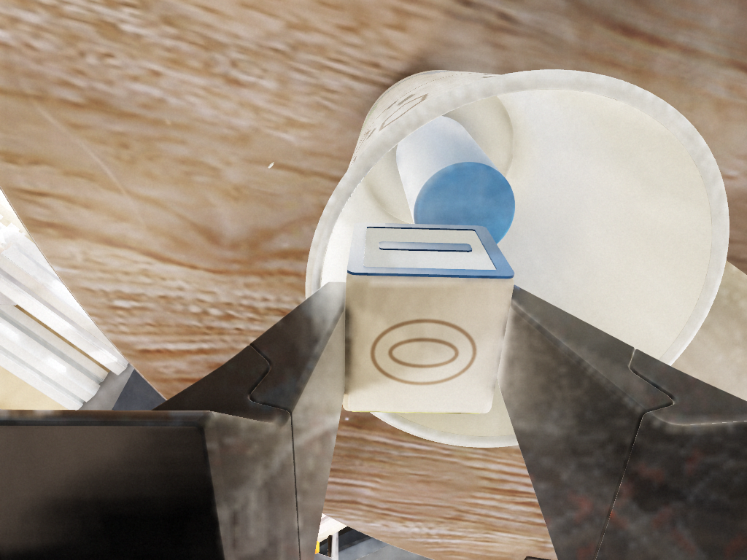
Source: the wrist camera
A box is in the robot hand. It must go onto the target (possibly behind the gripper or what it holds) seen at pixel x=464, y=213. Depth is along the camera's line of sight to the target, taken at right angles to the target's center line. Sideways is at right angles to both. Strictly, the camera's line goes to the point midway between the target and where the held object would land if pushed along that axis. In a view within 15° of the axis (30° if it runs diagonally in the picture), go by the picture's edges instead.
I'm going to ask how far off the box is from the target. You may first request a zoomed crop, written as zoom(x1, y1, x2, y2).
zoom(240, 100, 590, 450)
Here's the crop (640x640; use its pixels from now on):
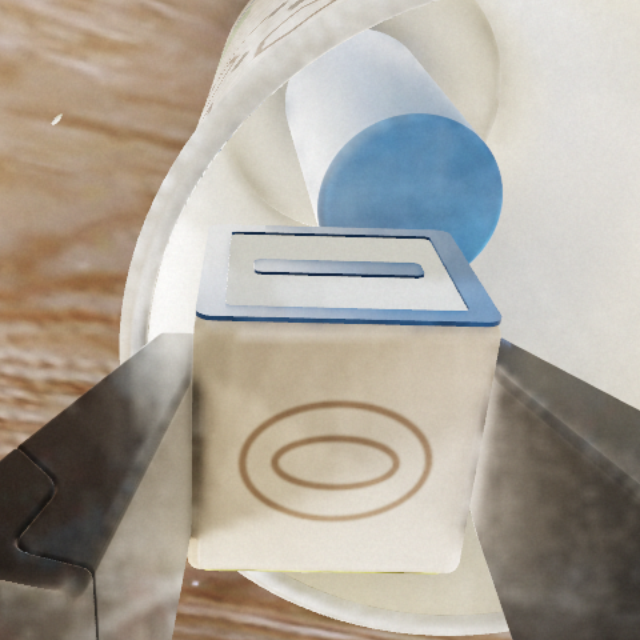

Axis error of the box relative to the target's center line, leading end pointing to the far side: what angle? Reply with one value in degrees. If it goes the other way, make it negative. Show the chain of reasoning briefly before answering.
Leading end at (318,339)
20 mm back along its center line: (333,421)
If it were straight, that would be at (339,429)
The difference has a component of 9.1 px to the near side
At about 7.53 px/mm, that's 9.1 / 7.53 = 1.2 mm
Its tail end leans asin(1.2 / 20) = 3° that way, so its leading end points to the far side
Final answer: +3

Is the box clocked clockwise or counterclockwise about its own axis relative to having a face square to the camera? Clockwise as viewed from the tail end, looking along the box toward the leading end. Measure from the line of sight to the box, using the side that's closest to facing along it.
clockwise

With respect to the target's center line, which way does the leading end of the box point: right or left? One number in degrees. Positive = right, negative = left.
+1

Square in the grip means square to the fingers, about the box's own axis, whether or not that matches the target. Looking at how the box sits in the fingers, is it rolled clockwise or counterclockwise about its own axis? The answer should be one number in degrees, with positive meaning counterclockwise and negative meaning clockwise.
-1

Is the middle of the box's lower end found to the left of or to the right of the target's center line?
left

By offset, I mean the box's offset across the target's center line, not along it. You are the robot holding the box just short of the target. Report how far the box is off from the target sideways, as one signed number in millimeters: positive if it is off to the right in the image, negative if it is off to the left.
-18.6 mm
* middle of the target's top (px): (410,208)
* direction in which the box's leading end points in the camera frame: [-0.02, -0.44, 0.90]
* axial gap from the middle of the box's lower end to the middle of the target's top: 33.4 mm
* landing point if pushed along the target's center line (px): (293,235)
